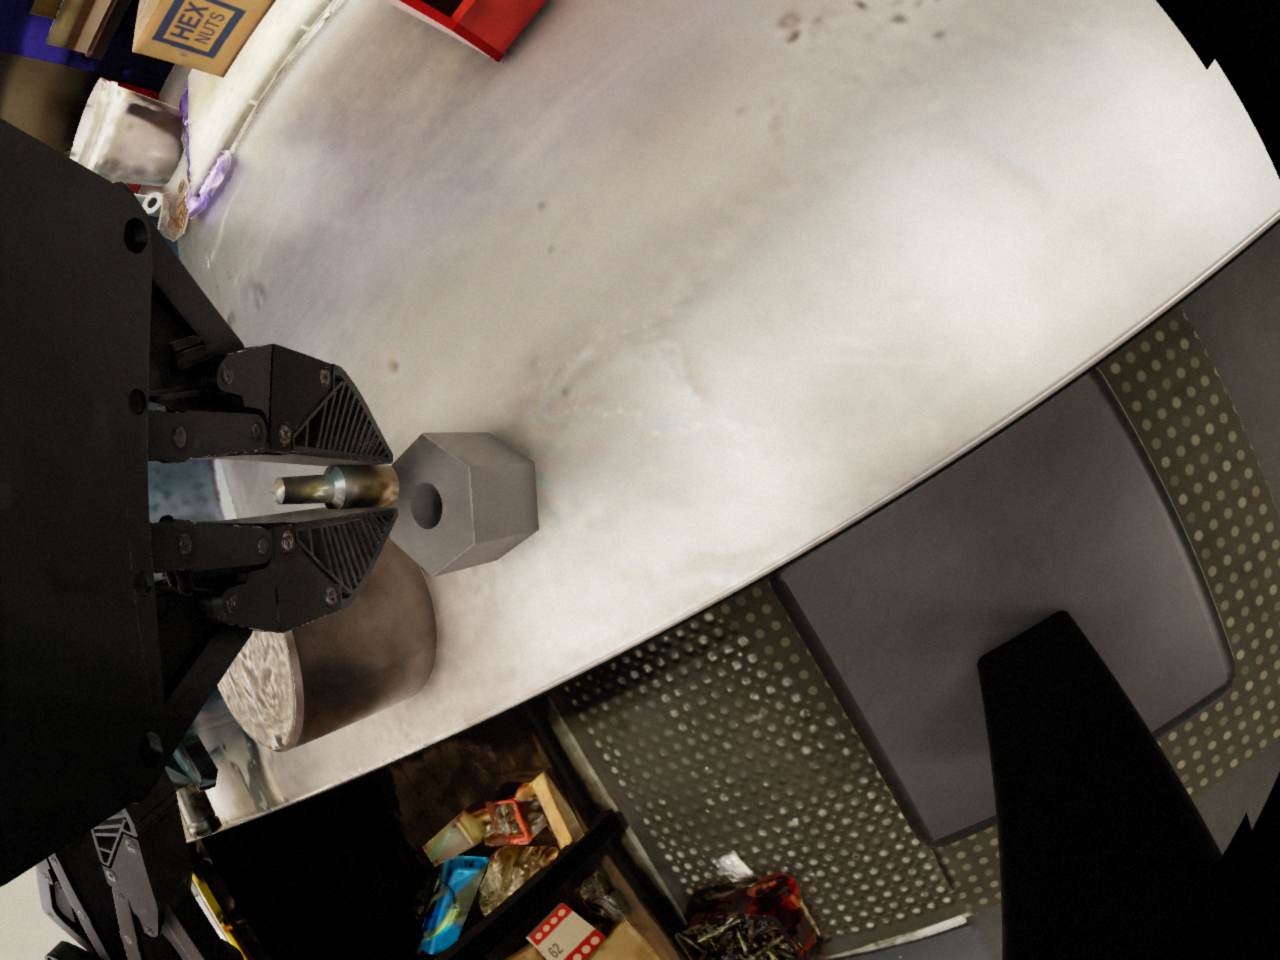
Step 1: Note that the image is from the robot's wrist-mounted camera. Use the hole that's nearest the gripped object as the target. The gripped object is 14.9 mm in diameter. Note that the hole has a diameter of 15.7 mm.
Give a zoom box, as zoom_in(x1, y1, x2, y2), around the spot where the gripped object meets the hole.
zoom_in(210, 320, 490, 600)
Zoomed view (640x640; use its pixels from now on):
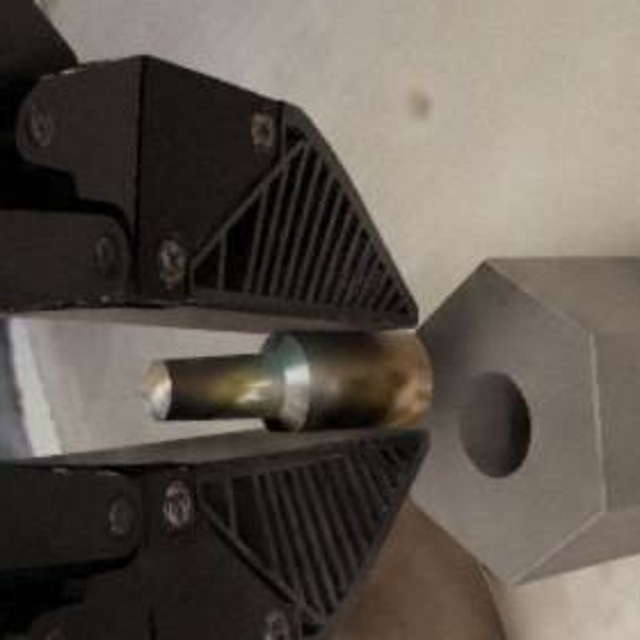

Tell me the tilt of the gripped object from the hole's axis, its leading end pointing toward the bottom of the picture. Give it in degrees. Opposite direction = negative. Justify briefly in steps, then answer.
Leading end at (401, 379)
30 mm back along its center line: (231, 387)
If it were straight, that would be at (235, 396)
The difference has a component of 9.2 px toward the top of the picture
At about 7.5 px/mm, that's 9.2 / 7.5 = 1.2 mm
Its back end leans asin(1.2 / 30) = 2° that way, so its leading end points toward the bottom of the picture
=> +2

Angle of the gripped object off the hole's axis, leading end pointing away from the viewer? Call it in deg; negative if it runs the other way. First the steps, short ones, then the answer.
If it were straight, the gripped object would be seen about 51° from end-on
It's seen about 53° from end-on
Its back end leans 53 - 51 = 2° away from the viewer, so its leading end points toward the viewer
=> -2

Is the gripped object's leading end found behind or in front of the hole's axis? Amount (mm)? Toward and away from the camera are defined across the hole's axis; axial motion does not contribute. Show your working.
Leading end at (401, 379), hole at (493, 424)
Gap along the axis ≈ 6.1 mm
Pushed straight in, it lands at (431, 376)
Its miss has a component of 55.9 px away from the viewer
Scale that way ≈ 4.38 px/mm
Offset = 55.9 / 4.38 = 12.8 mm
=> Behind, 12.8 mm
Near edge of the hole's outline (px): (530, 420)
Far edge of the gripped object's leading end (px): (372, 383)
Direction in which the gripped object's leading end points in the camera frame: [0.48, -0.03, 0.88]
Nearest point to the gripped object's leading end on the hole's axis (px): (462, 428)
